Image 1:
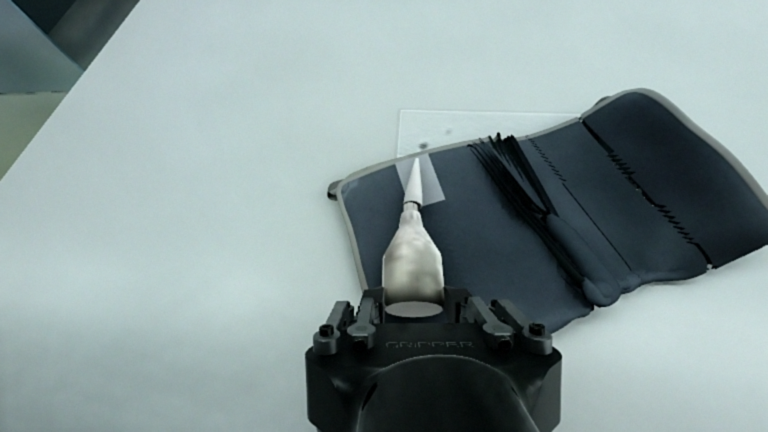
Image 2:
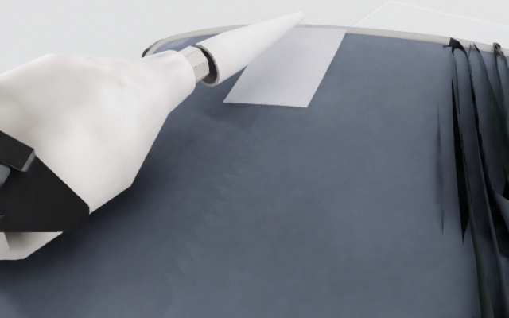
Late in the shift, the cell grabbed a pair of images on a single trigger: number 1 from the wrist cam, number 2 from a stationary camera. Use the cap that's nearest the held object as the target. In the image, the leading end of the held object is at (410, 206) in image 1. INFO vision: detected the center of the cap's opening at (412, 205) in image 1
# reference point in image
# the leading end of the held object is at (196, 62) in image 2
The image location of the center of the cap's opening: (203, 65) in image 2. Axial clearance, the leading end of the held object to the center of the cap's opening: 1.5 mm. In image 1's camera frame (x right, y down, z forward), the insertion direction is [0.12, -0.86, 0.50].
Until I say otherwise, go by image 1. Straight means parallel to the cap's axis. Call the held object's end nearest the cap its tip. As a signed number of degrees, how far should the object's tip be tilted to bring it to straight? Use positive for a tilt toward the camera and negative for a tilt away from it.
+2°
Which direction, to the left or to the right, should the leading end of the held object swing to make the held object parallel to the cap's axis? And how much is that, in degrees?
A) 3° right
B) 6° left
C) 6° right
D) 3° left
C
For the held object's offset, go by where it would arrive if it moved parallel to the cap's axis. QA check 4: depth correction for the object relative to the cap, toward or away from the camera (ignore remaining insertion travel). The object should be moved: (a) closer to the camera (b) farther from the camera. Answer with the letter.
b
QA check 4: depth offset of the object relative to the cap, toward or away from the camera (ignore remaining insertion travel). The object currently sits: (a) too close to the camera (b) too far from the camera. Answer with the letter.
a
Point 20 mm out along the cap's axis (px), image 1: (410, 226)
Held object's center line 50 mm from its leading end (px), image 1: (412, 262)
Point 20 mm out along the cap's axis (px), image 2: (157, 89)
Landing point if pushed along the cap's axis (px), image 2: (199, 60)
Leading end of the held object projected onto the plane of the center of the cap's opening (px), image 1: (410, 204)
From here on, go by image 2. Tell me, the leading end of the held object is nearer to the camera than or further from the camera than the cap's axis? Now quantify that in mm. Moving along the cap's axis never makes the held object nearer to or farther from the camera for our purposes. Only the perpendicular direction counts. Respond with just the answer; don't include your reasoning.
Further, 0.7 mm
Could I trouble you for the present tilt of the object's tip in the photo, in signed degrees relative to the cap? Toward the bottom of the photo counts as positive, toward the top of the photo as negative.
-2°
